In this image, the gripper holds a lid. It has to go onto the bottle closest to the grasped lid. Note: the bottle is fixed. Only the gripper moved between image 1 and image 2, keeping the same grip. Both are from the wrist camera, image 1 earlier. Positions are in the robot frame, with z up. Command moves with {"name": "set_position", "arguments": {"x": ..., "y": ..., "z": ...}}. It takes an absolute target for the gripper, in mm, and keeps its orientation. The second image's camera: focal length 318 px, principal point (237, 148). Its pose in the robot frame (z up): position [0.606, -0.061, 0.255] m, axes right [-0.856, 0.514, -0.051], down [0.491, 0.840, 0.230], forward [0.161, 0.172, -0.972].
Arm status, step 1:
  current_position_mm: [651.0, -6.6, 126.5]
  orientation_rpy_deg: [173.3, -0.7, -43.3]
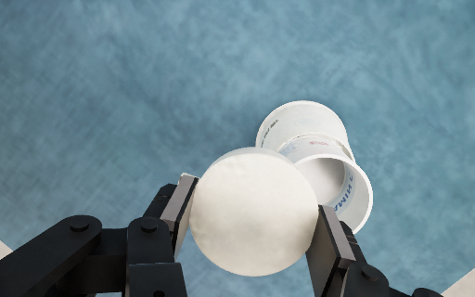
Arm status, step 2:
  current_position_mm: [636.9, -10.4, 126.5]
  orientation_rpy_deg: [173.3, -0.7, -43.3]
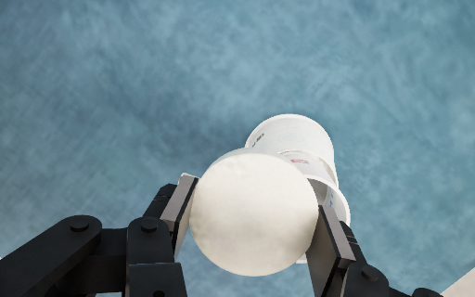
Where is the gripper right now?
[636.9, -10.4, 126.5]
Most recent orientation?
[173.3, -0.7, -43.3]
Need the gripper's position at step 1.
[651.0, -6.6, 126.5]
